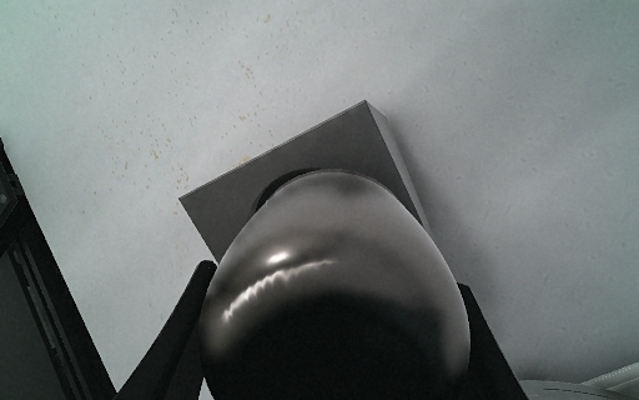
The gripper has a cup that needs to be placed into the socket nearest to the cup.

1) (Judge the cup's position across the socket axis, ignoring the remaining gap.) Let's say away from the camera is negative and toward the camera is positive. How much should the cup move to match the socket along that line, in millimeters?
-8.2 mm
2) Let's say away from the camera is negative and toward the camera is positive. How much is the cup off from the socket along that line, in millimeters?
+8.2 mm
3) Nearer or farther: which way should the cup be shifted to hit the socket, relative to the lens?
Farther
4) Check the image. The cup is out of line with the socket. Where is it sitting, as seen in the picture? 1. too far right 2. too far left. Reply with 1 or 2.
1
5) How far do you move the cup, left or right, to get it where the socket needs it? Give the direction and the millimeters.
8.0 mm left
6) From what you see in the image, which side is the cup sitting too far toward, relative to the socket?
The right
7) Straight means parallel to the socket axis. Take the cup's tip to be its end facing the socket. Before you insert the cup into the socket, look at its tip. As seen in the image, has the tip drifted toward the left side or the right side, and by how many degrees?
The left side, 6 degrees
